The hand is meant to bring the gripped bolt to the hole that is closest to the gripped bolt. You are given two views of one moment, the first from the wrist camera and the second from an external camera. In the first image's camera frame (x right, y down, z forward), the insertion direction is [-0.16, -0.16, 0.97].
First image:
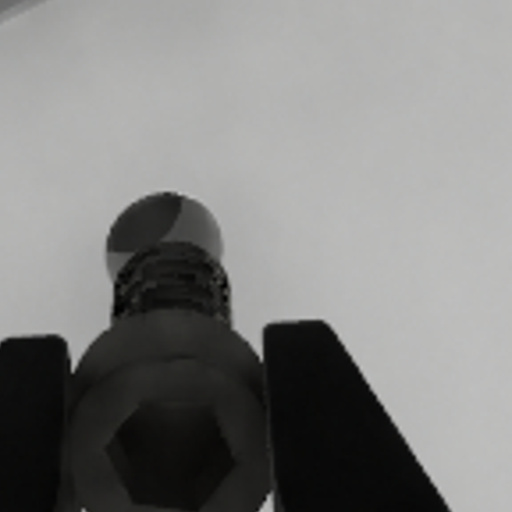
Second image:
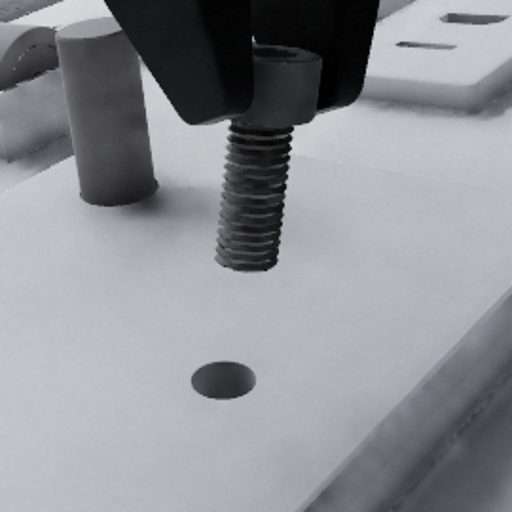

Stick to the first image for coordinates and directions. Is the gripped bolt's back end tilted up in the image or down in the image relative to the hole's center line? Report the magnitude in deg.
down, 1°

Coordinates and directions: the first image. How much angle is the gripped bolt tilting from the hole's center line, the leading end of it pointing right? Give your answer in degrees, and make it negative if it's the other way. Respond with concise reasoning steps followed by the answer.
Leading end at (172, 295)
20 mm back along its center line: (170, 403)
If it were straight, that would be at (241, 395)
The difference has a component of 68.9 px left
At about 15.73 px/mm, that's 68.9 / 15.73 = 4.4 mm
Its back end leans asin(4.4 / 20) = 13° that way, so its leading end points right
Answer: 13

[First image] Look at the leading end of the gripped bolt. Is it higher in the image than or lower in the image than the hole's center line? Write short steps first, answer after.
Leading end at (172, 295), hole at (164, 250)
Gap along the axis ≈ 19.3 mm
Pushed straight in, it lands at (117, 216)
Its miss has a component of 37.0 px up in the image
Scale that way ≈ 12.69 px/mm
Offset = 37.0 / 12.69 = 2.9 mm
Answer: higher
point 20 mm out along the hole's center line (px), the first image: (225, 336)
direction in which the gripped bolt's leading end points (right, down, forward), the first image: [0.06, -0.18, 0.98]
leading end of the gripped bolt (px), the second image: (245, 261)
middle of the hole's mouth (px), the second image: (223, 379)
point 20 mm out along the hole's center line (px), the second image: (210, 256)
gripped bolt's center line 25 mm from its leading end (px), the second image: (266, 78)
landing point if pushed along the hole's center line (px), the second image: (257, 381)
